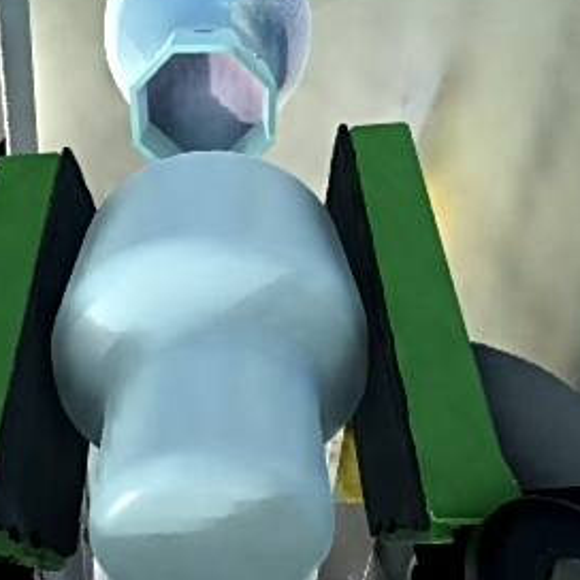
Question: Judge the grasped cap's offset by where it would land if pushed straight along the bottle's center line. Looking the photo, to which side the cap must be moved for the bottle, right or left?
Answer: Left

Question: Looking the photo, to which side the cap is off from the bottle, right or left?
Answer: Right

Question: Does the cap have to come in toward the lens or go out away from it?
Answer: in

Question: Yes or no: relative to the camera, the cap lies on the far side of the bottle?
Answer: Yes
